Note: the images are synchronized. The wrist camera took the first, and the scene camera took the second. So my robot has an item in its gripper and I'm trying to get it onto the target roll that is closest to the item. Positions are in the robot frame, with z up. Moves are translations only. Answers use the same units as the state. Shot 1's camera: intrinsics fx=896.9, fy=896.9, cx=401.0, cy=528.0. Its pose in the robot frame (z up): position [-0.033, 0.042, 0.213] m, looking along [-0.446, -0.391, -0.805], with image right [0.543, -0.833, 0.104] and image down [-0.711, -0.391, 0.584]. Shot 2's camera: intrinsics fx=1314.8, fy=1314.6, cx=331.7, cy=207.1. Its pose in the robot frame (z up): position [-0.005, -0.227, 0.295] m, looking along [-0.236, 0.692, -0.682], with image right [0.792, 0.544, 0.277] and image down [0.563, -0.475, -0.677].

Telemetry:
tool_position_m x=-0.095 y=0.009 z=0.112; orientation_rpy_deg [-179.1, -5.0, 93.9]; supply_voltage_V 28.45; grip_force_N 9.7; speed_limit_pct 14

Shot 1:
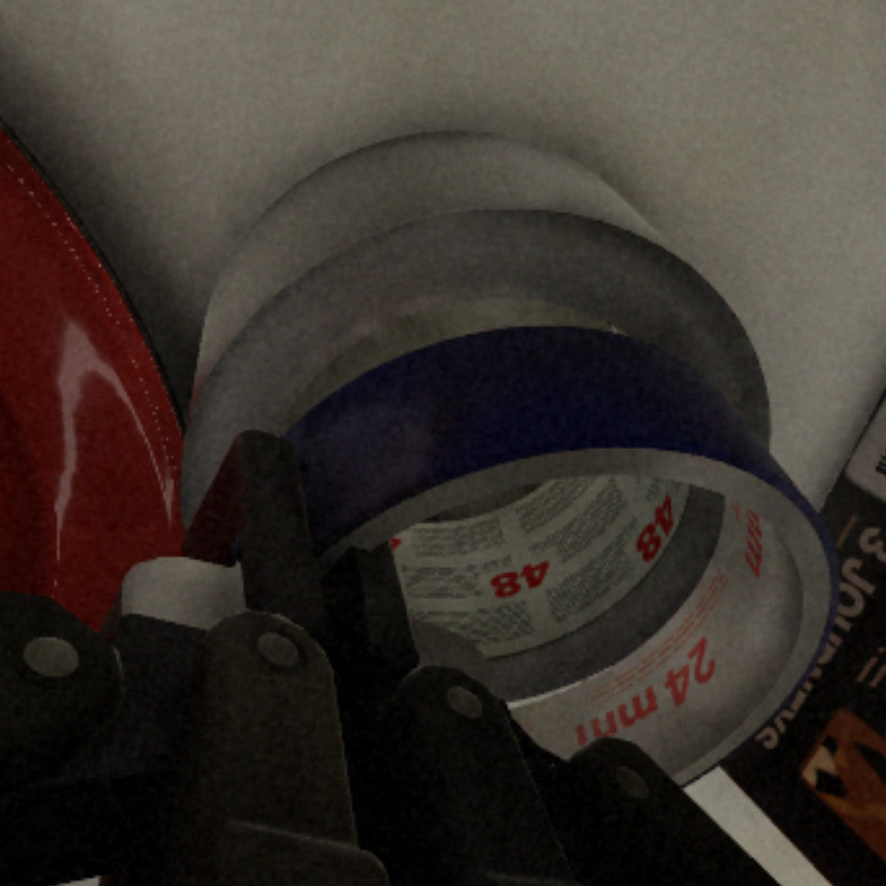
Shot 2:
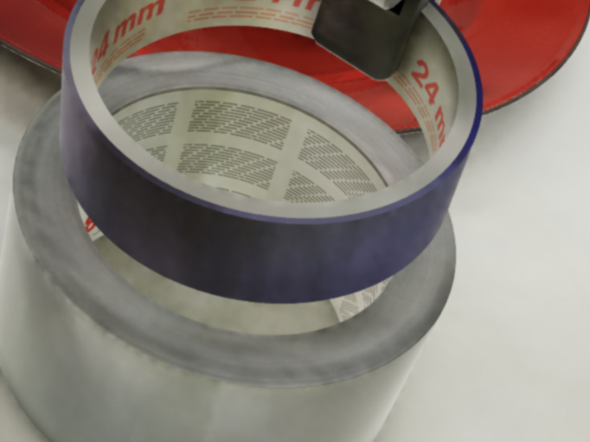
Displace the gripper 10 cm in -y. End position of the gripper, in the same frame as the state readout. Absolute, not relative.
x=-0.095 y=-0.091 z=0.112
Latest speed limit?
14%
